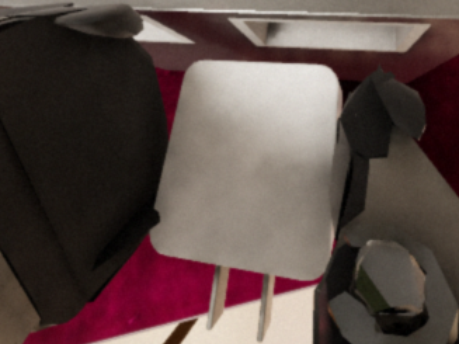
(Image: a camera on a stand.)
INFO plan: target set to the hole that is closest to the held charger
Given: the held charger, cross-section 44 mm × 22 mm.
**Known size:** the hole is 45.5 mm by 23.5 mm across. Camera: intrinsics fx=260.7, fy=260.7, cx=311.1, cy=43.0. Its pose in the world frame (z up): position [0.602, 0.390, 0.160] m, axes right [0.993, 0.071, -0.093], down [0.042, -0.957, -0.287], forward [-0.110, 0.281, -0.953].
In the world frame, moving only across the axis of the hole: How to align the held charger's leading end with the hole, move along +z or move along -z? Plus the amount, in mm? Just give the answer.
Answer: 3.1 mm +z
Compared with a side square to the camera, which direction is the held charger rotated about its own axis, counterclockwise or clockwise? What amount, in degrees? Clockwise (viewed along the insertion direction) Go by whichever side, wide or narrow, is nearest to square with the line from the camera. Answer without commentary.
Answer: 19° counterclockwise
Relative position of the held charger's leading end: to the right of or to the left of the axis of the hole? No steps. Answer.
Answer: left
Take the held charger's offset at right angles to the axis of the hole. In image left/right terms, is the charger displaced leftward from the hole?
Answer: Yes
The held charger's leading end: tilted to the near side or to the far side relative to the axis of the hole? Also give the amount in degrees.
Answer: 1° to the far side
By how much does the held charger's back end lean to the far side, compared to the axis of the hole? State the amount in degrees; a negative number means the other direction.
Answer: -1
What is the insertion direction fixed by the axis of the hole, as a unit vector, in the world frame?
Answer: [0.00, 1.00, 0.00]
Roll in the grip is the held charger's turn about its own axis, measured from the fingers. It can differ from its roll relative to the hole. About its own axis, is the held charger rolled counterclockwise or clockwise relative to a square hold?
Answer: counterclockwise
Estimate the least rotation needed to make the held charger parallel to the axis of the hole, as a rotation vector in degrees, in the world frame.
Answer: [1, 0, 0]
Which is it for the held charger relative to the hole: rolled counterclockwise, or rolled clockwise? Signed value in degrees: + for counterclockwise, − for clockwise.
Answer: 3
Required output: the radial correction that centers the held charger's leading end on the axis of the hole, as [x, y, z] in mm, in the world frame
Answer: [17.1, 0.0, 3.1]
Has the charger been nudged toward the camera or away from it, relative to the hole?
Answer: Away from it
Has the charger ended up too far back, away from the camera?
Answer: Yes
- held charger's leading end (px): (271, 70)
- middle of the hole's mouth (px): (327, 37)
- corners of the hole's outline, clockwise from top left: (242, 20), (414, 26), (395, 50), (265, 44)
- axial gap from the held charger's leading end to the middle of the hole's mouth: 10.5 mm
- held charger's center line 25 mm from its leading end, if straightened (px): (261, 155)
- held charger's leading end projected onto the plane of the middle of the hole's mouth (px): (274, 38)
